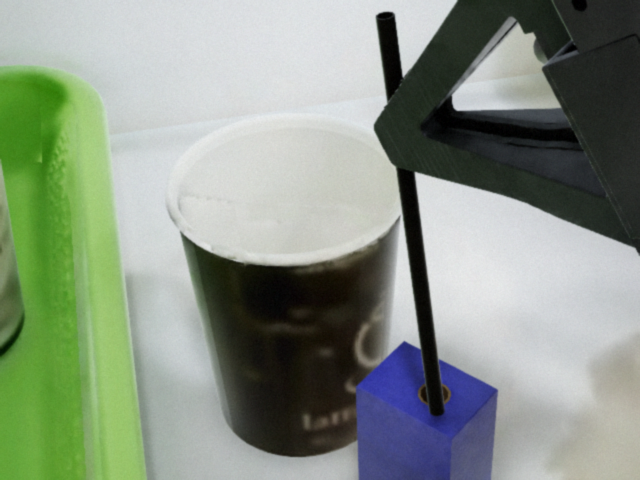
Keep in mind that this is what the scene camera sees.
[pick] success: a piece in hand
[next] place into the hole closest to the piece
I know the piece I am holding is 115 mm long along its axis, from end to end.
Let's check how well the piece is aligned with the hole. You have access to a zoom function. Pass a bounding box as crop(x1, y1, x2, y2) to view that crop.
crop(370, 320, 530, 480)
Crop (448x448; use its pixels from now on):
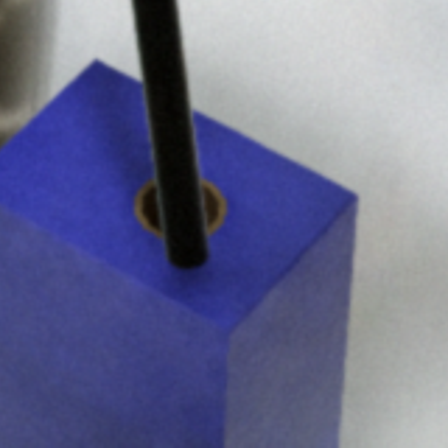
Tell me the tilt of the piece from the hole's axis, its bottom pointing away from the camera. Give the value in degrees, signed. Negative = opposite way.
-5
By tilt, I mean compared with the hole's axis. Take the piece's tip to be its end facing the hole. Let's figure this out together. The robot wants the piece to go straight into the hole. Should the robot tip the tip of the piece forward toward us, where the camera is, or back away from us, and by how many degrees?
Back away from us, 5 degrees.
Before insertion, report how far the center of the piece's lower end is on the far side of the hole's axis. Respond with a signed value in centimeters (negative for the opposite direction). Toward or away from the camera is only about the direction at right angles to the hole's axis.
-0.8
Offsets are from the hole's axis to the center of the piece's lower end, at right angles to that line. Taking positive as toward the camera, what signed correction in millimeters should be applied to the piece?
-8 mm
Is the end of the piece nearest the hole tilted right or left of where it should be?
right
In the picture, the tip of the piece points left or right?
right
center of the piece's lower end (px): (187, 254)
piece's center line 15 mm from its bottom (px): (172, 135)
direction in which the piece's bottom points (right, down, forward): [0.15, 0.82, 0.55]
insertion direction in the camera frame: [0.04, 0.77, 0.64]
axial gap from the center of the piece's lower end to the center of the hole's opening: 0.2 cm
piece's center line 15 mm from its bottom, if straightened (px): (191, 145)
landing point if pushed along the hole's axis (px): (187, 271)
